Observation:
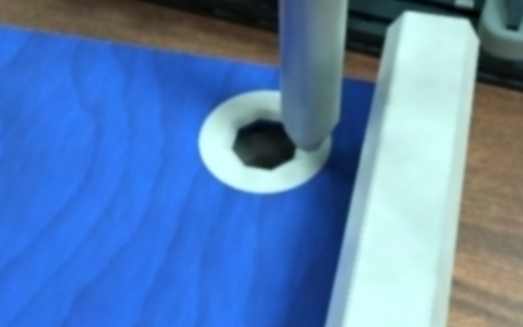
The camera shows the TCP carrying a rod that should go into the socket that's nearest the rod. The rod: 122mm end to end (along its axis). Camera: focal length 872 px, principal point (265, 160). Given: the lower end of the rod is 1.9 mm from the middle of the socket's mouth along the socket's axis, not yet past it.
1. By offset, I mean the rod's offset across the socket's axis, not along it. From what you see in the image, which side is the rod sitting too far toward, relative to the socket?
The right
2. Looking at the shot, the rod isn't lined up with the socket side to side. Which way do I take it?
Left
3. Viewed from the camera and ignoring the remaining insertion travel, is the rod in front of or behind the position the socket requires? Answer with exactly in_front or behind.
in_front
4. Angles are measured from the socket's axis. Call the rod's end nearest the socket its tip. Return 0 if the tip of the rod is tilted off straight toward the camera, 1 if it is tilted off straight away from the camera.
0
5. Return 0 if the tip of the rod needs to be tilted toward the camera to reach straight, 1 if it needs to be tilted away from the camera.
1
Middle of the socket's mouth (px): (265, 139)
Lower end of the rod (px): (308, 144)
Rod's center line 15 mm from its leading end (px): (311, 61)
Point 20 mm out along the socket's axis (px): (261, 32)
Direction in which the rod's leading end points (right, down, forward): [0.02, 0.65, 0.76]
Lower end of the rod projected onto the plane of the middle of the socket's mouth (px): (308, 152)
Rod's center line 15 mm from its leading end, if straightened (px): (310, 64)
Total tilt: 2 degrees
